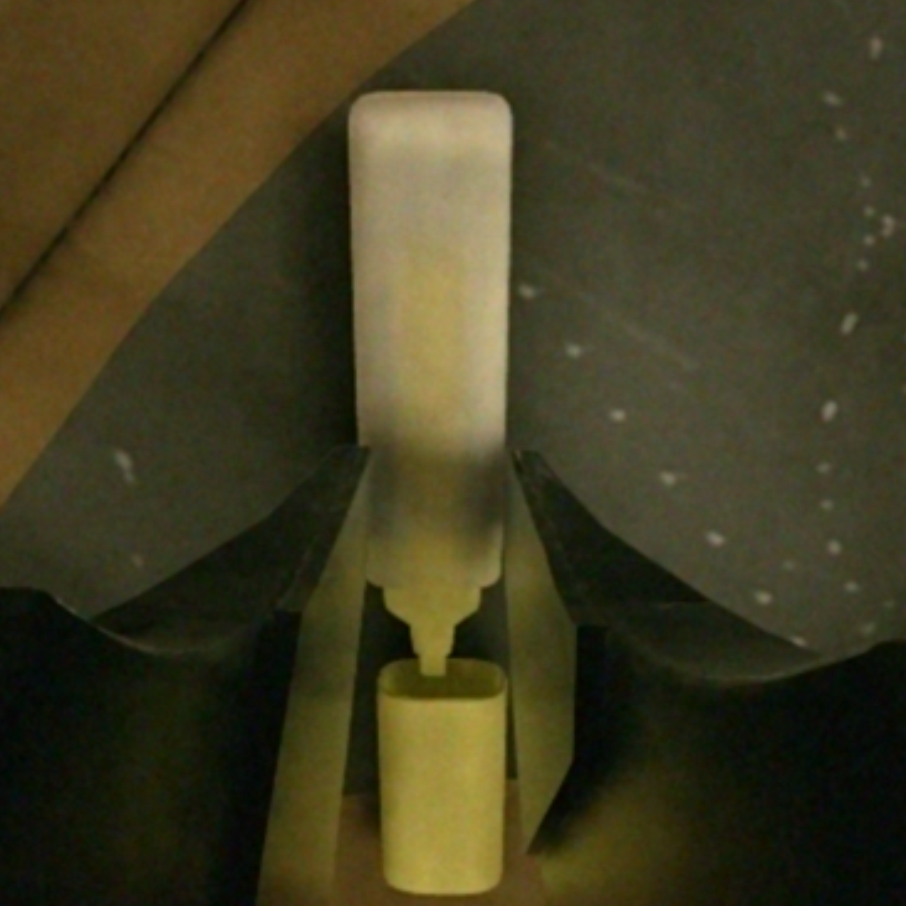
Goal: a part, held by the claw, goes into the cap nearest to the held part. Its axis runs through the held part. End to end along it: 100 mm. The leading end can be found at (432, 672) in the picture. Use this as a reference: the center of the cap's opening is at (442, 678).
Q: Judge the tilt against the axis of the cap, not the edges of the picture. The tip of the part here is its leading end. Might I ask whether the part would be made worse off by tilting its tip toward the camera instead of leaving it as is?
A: No
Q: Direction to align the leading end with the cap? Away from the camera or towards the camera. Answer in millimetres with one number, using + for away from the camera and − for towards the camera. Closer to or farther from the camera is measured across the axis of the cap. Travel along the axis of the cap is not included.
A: 2
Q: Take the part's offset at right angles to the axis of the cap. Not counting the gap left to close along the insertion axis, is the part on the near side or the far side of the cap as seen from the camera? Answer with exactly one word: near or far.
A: near
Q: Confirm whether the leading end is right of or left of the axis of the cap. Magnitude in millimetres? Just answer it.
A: Left, 2 mm
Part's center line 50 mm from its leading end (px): (431, 421)
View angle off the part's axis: 51°
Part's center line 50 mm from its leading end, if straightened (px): (430, 406)
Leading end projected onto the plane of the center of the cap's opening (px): (432, 683)
